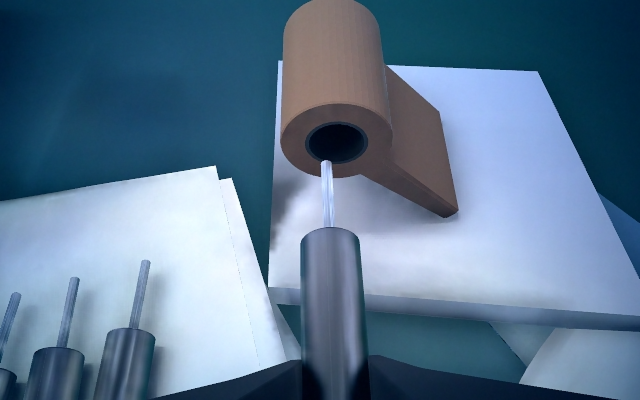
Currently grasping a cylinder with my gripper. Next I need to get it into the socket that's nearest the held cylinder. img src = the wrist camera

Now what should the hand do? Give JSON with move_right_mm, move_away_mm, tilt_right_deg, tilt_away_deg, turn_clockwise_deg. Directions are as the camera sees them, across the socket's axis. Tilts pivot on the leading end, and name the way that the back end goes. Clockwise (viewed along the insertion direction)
{"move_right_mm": 3.1, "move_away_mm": 4.8, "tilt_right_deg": -1, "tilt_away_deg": 2, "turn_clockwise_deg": 0}
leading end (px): [326, 162]
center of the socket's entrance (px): [336, 143]
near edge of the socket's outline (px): [336, 124]
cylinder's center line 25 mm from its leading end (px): [329, 238]
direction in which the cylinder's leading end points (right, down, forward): [-0.03, -0.78, 0.62]
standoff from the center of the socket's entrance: 11.2 mm
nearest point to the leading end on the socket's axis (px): [337, 173]
